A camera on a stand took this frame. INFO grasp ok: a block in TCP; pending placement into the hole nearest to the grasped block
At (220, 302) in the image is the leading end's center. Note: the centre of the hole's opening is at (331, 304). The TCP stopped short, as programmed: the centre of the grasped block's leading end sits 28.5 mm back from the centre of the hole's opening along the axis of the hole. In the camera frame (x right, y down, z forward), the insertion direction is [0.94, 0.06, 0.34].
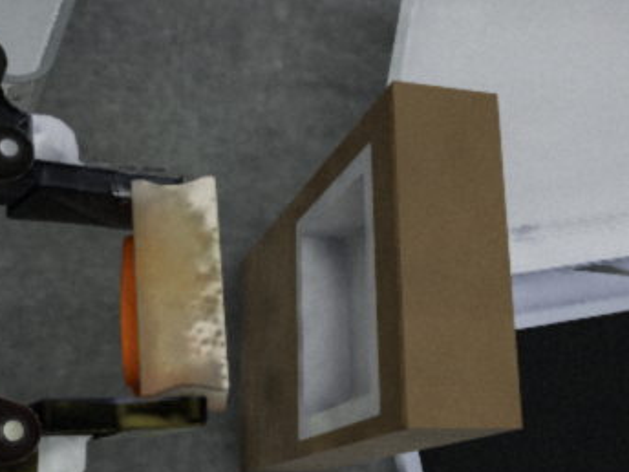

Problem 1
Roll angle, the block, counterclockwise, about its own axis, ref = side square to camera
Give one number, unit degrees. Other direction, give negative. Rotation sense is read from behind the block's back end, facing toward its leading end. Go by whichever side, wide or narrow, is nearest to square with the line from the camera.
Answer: 11

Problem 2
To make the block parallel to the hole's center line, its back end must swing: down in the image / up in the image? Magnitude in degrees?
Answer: Up, 6°

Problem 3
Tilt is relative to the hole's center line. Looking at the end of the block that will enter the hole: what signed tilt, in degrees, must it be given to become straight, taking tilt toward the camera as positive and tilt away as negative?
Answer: -9°

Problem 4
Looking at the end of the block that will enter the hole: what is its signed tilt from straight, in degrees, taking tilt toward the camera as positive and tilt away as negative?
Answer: 9°

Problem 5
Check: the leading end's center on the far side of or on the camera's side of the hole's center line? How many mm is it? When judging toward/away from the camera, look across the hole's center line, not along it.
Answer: Camera's side, 1 mm

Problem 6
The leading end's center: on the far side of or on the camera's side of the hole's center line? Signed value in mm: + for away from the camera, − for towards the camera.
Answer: -1

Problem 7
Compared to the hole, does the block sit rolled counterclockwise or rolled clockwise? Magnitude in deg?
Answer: Clockwise, 1°

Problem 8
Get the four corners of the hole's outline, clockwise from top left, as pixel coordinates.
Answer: (363, 171), (370, 392), (303, 419), (301, 235)

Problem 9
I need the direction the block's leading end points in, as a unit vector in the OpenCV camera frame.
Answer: [0.98, -0.06, 0.19]

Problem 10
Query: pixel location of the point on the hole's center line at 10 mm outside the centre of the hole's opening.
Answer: (293, 302)

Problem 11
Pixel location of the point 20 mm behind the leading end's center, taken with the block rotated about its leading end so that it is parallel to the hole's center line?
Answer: (136, 298)

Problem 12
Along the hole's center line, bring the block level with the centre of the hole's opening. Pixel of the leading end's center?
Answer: (332, 306)
